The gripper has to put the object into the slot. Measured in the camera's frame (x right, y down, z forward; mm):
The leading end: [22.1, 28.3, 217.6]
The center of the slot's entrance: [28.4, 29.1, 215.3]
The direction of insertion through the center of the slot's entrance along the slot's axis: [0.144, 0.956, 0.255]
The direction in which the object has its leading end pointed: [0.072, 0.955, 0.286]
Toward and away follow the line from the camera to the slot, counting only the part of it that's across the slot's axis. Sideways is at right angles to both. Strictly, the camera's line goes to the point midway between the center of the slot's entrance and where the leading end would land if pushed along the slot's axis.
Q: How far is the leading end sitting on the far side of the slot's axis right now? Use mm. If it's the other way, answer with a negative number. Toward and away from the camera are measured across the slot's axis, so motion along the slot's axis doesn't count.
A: +2

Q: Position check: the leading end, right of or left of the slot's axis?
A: left

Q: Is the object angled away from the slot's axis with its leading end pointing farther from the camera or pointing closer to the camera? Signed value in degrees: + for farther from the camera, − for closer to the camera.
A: +2

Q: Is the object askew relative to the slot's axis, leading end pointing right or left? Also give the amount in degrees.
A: left, 4 degrees
